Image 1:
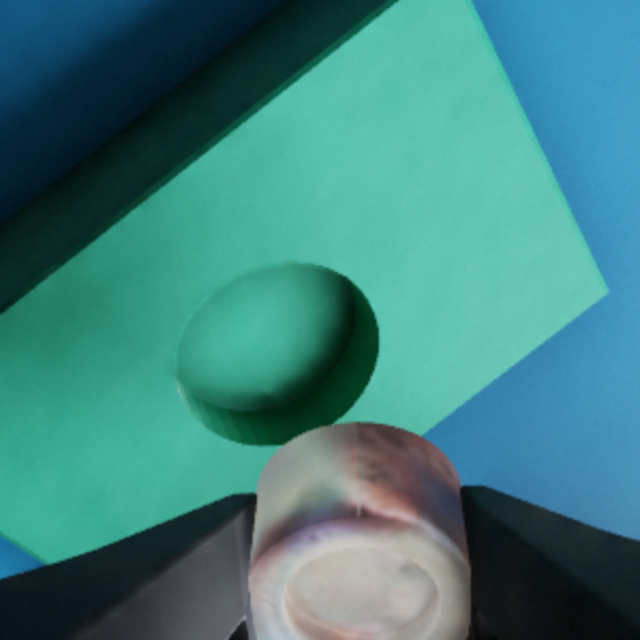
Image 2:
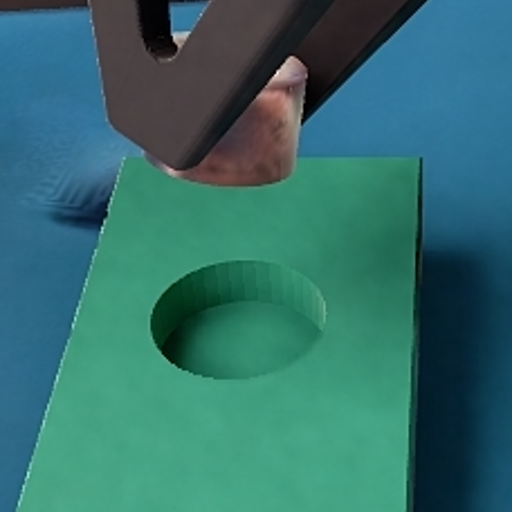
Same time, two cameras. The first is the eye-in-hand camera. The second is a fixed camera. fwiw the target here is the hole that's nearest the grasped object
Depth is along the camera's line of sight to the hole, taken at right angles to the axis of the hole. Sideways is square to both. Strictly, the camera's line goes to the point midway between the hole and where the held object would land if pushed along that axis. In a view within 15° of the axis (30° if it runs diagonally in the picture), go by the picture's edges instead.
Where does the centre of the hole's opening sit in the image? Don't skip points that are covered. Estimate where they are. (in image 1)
(280, 359)
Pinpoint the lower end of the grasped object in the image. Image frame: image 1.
(359, 502)
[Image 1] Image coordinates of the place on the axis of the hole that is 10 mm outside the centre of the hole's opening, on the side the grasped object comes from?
(303, 399)
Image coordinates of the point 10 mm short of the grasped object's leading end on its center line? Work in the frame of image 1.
(360, 570)
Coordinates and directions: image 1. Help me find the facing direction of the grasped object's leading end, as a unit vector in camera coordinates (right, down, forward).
[-0.05, -0.61, 0.79]
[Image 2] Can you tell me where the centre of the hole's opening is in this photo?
(237, 316)
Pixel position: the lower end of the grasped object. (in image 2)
(219, 158)
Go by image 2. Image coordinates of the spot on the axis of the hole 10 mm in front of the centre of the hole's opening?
(232, 268)
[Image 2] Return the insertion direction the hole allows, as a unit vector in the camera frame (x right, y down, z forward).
[0.10, 0.74, 0.66]
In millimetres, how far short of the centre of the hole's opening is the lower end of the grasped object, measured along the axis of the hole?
30.4 mm
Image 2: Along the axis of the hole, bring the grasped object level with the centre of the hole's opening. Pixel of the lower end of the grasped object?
(237, 314)
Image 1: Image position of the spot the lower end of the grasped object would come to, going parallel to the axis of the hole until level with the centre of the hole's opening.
(278, 362)
